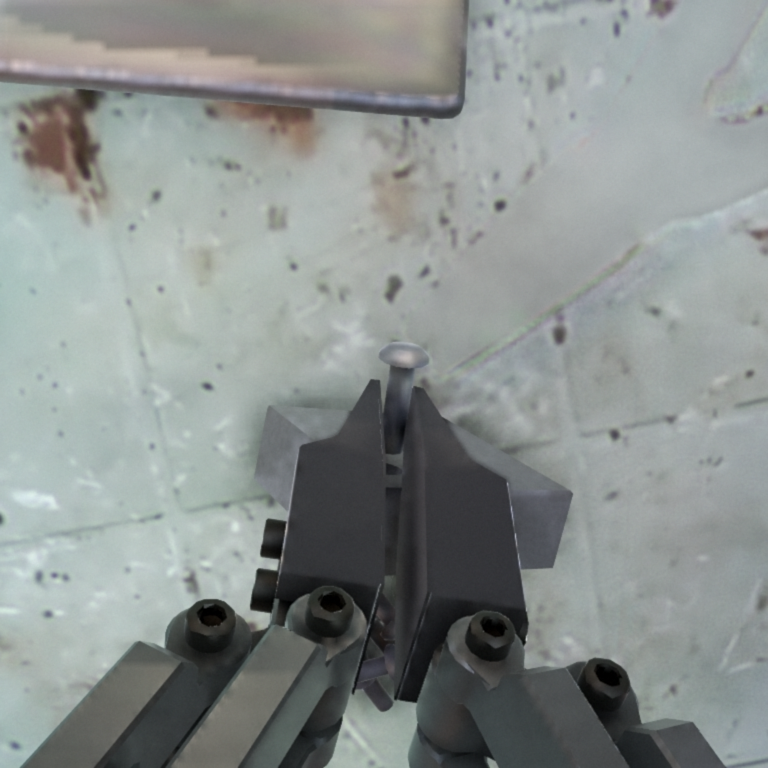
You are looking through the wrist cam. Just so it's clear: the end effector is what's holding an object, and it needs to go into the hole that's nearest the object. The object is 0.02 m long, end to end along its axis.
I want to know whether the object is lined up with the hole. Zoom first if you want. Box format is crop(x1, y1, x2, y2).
crop(250, 330, 480, 560)
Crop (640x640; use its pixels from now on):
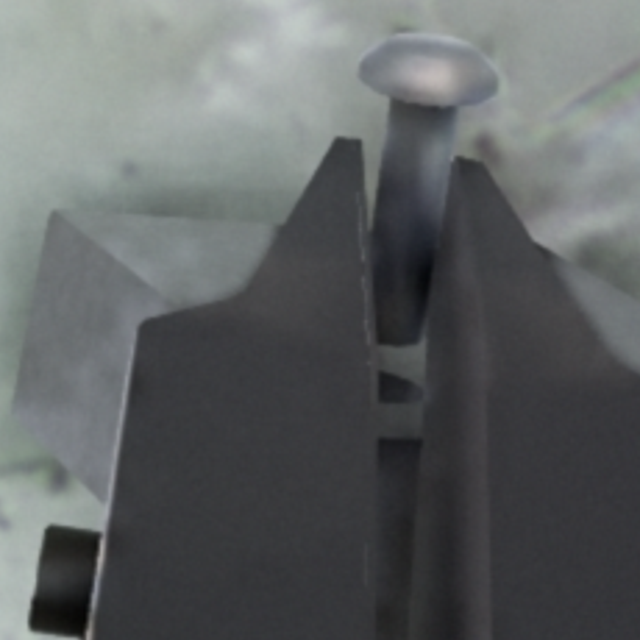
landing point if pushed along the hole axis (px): (383, 363)
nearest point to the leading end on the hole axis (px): (379, 352)

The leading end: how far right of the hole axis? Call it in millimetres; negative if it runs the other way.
+0.4
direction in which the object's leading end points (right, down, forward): [-0.13, 0.93, 0.35]

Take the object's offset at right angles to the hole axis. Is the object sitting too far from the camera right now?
Yes

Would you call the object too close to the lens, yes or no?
No
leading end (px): (390, 333)

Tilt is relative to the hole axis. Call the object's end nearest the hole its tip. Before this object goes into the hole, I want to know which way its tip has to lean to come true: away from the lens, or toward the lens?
Toward the lens

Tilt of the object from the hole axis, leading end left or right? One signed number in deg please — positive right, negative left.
+4

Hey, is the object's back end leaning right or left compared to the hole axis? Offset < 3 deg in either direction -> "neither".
left
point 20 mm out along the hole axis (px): (440, 85)
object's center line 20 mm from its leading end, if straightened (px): (457, 41)
